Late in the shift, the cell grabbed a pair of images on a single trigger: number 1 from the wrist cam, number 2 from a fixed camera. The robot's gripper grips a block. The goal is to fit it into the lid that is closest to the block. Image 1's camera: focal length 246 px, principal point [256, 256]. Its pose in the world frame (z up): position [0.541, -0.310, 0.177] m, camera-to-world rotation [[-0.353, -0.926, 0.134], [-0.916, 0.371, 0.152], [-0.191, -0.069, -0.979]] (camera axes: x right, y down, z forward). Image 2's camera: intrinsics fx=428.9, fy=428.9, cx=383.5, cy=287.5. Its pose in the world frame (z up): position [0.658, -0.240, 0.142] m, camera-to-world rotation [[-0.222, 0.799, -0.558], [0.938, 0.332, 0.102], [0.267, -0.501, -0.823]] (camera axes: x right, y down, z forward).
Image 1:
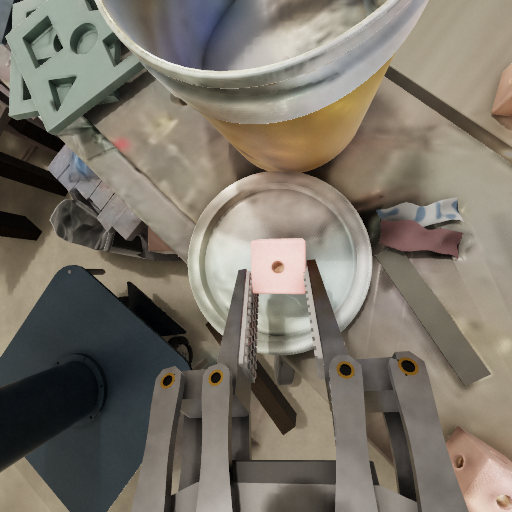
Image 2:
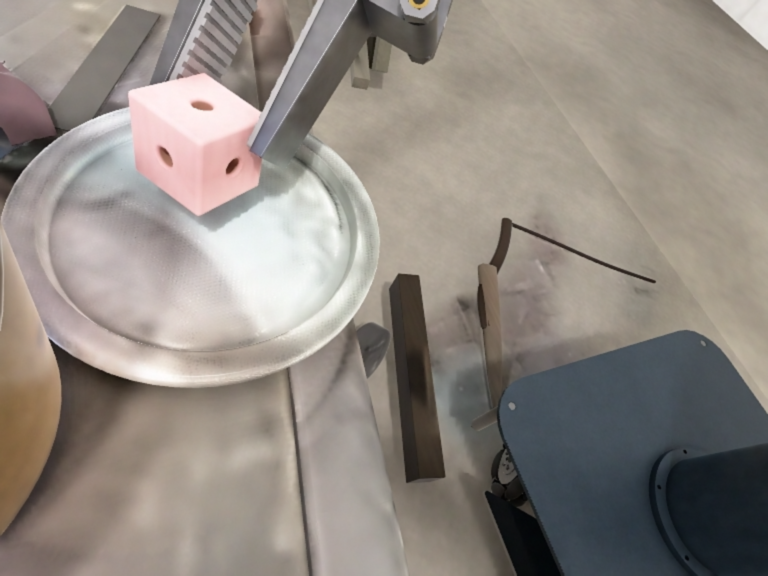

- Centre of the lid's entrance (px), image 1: [273, 260]
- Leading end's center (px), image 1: [281, 261]
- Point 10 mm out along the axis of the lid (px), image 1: [271, 259]
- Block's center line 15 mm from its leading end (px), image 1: [279, 264]
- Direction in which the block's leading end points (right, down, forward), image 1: [0.16, -0.10, 0.98]
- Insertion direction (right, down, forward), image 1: [0.19, 0.07, 0.98]
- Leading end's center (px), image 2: [200, 178]
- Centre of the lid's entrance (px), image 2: [213, 213]
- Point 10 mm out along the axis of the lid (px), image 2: [212, 195]
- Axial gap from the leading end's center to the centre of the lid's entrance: 12.6 mm
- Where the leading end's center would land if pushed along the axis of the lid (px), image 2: [202, 201]
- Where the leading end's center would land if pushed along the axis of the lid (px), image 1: [282, 261]
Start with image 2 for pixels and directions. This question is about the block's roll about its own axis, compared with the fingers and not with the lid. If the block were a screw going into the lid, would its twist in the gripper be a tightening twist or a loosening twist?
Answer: It would be a tightening twist of 8 degrees.
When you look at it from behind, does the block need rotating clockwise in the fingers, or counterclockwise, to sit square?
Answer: counterclockwise
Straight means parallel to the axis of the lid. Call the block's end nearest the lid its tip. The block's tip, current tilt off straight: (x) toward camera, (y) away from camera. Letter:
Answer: x
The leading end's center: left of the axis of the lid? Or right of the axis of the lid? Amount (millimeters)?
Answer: 3.5 mm left
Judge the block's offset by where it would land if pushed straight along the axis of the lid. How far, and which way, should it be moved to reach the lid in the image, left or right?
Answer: 3.5 mm right
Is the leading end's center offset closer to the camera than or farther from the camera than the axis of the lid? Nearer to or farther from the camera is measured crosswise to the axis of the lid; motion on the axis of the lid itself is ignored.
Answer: Farther
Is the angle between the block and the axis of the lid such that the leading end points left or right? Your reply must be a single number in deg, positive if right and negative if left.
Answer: -6
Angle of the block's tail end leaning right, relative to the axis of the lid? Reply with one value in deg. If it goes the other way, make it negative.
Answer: +6
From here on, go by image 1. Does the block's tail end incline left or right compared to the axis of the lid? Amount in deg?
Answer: 2 degrees right
